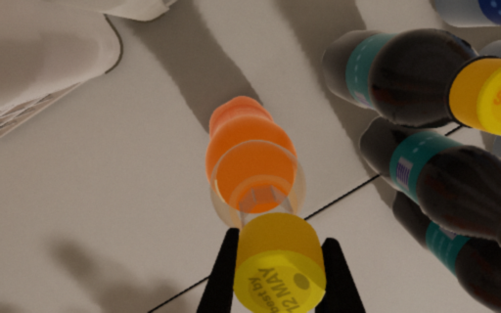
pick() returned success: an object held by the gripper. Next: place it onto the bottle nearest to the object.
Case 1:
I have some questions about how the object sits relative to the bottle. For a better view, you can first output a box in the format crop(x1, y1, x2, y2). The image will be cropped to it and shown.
crop(170, 133, 350, 313)
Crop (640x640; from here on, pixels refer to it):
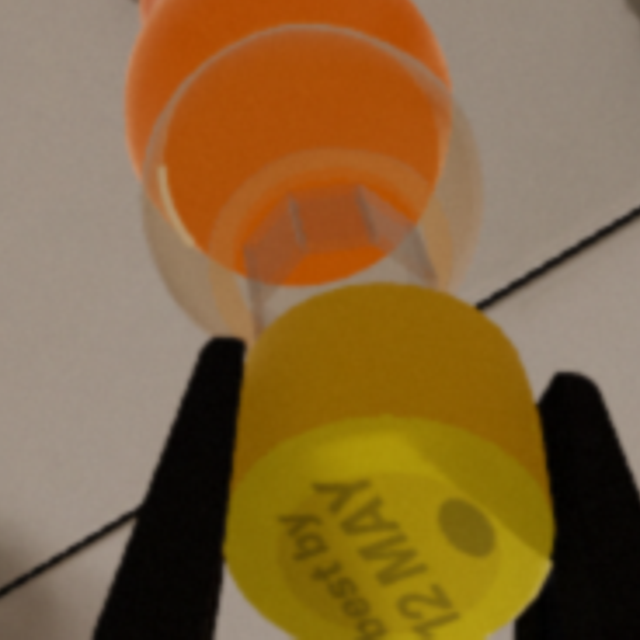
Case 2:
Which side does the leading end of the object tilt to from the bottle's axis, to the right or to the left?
right
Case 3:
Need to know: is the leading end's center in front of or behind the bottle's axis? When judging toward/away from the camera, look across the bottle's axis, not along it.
in front
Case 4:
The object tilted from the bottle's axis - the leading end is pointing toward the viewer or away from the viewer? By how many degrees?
toward, 7 degrees
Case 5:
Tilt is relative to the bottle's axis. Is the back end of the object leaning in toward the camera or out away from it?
away
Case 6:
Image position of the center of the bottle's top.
(348, 324)
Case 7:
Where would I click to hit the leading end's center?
(382, 401)
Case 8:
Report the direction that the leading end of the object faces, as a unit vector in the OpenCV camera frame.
[0.04, -0.45, 0.89]
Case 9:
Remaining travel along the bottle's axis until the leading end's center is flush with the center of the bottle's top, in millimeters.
25 mm
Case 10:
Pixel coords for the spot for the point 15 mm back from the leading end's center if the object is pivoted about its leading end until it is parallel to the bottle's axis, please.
(411, 498)
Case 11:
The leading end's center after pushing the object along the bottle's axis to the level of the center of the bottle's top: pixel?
(346, 280)
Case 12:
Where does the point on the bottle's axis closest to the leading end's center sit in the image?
(383, 452)
